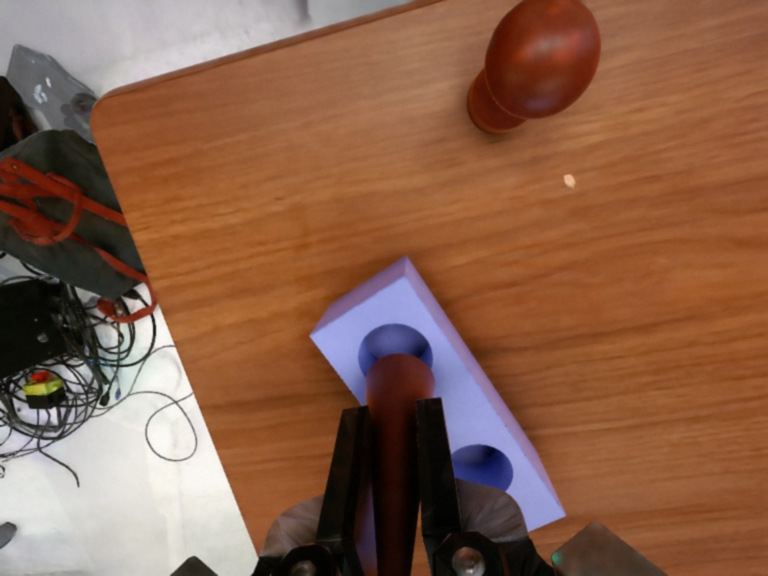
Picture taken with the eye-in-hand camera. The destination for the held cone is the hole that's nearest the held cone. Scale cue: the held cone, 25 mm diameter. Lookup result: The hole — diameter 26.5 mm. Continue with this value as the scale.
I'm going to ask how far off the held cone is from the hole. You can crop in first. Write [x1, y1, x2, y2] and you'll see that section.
[130, 146, 560, 576]
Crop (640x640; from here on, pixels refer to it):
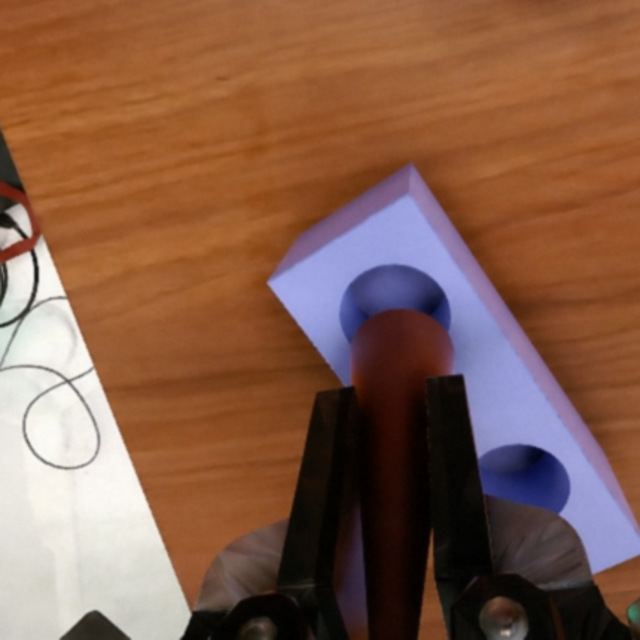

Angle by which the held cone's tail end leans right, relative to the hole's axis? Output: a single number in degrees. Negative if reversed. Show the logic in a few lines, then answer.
Leading end at (401, 356)
50 mm back along its center line: (395, 535)
If it were straight, that would be at (390, 531)
The difference has a component of 4.7 px right
At about 6.72 px/mm, that's 4.7 / 6.72 = 0.7 mm
Its tail end leans asin(0.7 / 50) = 1° that way, so its leading end points left
So: 1

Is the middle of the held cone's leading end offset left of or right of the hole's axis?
right

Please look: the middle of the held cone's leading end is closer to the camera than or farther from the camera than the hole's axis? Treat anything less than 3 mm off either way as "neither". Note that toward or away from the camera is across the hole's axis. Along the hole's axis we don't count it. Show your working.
Leading end at (401, 356), hole at (394, 316)
Gap along the axis ≈ 2.8 mm
Pushed straight in, it lands at (402, 350)
Its miss has a component of 33.2 px farther from the camera
Scale that way ≈ 3.77 px/mm
Offset = 33.2 / 3.77 = 8.8 mm
So: farther
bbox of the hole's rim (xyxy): [339, 264, 450, 366]
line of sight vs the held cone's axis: 31°
